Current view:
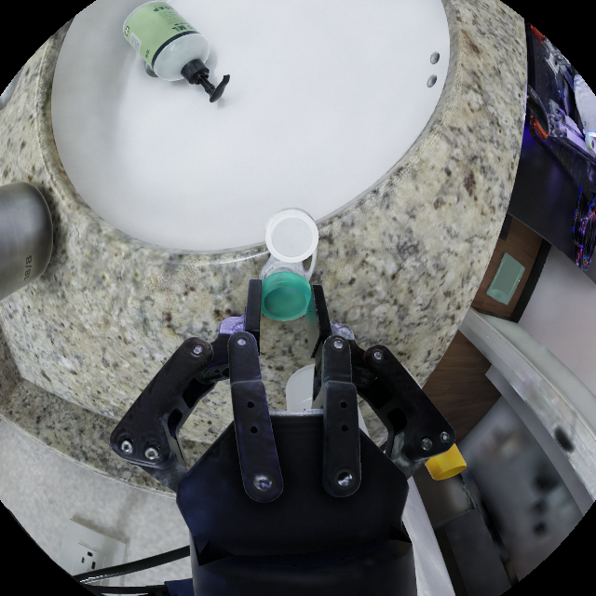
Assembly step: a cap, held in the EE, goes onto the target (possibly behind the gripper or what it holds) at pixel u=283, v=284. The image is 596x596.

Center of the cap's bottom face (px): [284, 292]
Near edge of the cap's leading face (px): [282, 271]
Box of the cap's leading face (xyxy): [258, 270, 310, 310]
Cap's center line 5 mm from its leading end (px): [284, 298]
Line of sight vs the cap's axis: 41.3 degrees
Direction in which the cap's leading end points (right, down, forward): [-0.08, -0.68, 0.73]
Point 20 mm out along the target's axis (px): [285, 299]
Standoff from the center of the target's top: 11 mm

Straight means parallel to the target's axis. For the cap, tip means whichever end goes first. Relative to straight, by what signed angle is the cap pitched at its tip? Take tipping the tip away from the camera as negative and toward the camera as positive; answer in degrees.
+16.1°

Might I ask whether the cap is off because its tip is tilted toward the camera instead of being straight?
Yes
